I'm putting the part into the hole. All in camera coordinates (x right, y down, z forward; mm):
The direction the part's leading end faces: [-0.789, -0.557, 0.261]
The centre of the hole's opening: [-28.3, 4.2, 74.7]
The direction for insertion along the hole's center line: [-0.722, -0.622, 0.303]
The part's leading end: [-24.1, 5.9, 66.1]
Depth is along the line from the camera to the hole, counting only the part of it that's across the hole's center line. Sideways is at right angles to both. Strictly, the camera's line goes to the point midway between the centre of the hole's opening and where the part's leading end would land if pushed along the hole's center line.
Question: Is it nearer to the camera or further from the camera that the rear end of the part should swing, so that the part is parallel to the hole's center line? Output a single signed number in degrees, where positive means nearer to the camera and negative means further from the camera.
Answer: 0.6
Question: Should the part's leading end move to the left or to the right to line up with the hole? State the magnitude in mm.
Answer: 0.8 mm right
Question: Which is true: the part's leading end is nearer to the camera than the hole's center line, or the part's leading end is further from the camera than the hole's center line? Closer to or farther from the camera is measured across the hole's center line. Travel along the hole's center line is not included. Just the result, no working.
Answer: Nearer
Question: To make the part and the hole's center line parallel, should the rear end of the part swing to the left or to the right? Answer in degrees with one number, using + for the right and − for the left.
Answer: -5.9
